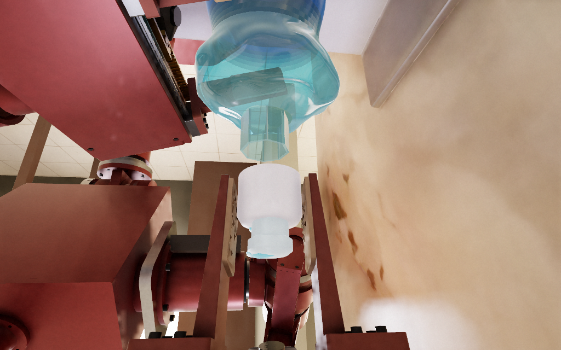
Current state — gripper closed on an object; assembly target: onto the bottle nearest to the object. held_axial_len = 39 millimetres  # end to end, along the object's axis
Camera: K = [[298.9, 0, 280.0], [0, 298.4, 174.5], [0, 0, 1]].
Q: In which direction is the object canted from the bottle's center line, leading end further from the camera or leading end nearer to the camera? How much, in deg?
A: further, 4 degrees
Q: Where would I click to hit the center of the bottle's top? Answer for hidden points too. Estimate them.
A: (265, 151)
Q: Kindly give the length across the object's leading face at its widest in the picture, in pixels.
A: 62 px
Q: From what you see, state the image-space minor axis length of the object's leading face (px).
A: 28 px
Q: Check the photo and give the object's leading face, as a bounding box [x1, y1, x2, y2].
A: [238, 163, 300, 191]
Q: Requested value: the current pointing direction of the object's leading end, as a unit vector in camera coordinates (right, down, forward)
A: [-0.02, -0.88, 0.47]
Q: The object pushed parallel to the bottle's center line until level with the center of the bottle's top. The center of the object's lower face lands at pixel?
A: (269, 151)
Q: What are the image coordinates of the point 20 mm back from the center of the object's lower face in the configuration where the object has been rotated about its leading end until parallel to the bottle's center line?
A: (269, 217)
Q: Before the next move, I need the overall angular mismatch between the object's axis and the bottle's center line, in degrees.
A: 4 degrees
